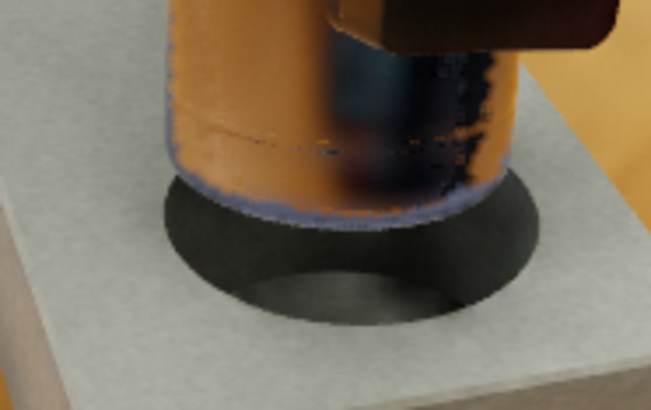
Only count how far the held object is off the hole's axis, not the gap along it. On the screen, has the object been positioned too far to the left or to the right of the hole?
It has been positioned too far to the left.
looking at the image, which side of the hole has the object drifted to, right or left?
left
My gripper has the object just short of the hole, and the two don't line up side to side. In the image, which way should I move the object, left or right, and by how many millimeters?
Right, 1.4 mm
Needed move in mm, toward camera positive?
-0.9 mm
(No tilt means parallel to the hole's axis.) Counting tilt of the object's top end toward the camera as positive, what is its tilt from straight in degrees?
-11°
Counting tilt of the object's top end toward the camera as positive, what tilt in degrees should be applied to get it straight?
11°
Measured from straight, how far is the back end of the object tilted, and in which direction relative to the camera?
11°, away from the camera
